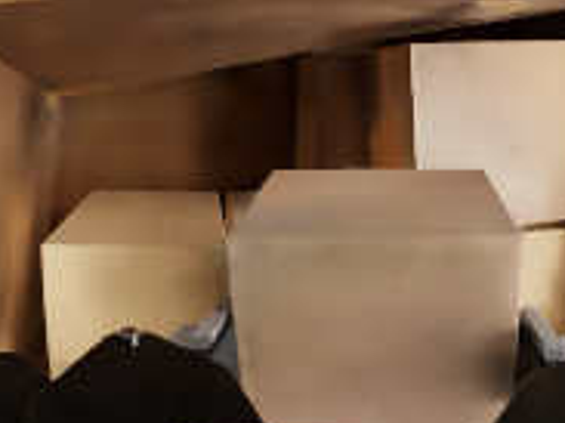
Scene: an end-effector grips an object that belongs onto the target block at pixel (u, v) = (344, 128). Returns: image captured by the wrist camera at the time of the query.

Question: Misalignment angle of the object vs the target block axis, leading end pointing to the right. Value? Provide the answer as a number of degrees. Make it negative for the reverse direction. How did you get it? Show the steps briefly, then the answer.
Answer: Leading end at [380, 265]
50 mm back along its center line: [382, 355]
If it were straight, that would be at [441, 325]
The difference has a component of 56.2 px to the left
At about 4.51 px/mm, that's 56.2 / 4.51 = 12.5 mm
Its tail end leans asin(12.5 / 50) = 14° that way, so its leading end points to the right
=> 14
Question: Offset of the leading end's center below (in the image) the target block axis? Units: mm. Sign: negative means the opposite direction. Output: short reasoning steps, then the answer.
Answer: Leading end at [380, 265], target block at [344, 128]
Gap along the axis ≈ 65.1 mm
Pushed straight on, it lands at [335, 220]
Its miss has a component of 92.2 px toward the bottom of the picture
Scale that way ≈ 2.7 px/mm
Offset = 92.2 / 2.7 = 34.1 mm
=> 34.1
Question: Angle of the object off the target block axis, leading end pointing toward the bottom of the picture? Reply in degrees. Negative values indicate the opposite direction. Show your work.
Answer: Leading end at [380, 265]
50 mm back along its center line: [382, 355]
If it were straight, that would be at [441, 325]
The difference has a component of 27.4 px toward the bottom of the picture
At about 4.33 px/mm, that's 27.4 / 4.33 = 6.3 mm
Its tail end leans asin(6.3 / 50) = 7° that way, so its leading end points toward the top of the picture
=> -7
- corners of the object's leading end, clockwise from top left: [273, 168], [487, 168], [478, 351], [283, 352]
